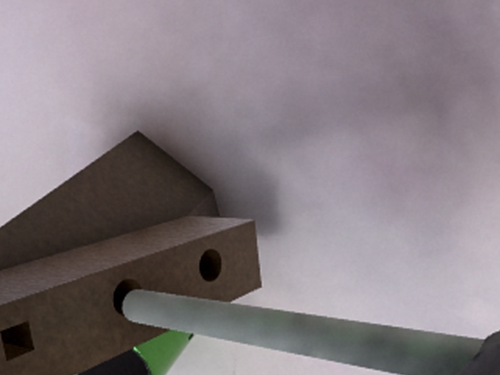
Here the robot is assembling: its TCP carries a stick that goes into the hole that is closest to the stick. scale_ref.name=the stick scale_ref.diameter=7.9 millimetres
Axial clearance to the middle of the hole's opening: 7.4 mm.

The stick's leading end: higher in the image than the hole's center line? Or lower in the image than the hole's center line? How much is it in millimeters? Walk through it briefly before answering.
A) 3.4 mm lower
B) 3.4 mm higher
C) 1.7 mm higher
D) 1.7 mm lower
Leading end at (135, 305), hole at (128, 297)
Gap along the axis ≈ 7.4 mm
Pushed straight in, it lands at (114, 302)
Its miss has a component of 6.8 px down in the image
Scale that way ≈ 3.96 px/mm
Offset = 6.8 / 3.96 = 1.7 mm
So: D

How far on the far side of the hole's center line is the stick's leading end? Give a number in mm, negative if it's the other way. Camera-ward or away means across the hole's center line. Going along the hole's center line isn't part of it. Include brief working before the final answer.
Leading end at (135, 305), hole at (128, 297)
Gap along the axis ≈ 7.4 mm
Pushed straight in, it lands at (114, 302)
Its miss has a component of 12.6 px towards the camera
Scale that way ≈ 3.06 px/mm
Offset = 12.6 / 3.06 = 4.1 mm
So: -4.1

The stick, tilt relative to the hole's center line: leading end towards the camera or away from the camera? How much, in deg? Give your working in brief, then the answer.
Leading end at (135, 305)
50 mm back along its center line: (282, 330)
If it were straight, that would be at (305, 331)
The difference has a component of 20.4 px towards the camera
At about 2.76 px/mm, that's 20.4 / 2.76 = 7.4 mm
Its back end leans asin(7.4 / 50) = 9° that way, so its leading end points away from the camera
So: 9° away

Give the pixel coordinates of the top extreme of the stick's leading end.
(138, 289)

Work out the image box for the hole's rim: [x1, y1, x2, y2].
[112, 278, 142, 316]

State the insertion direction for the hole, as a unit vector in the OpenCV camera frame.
[-0.84, -0.09, 0.53]
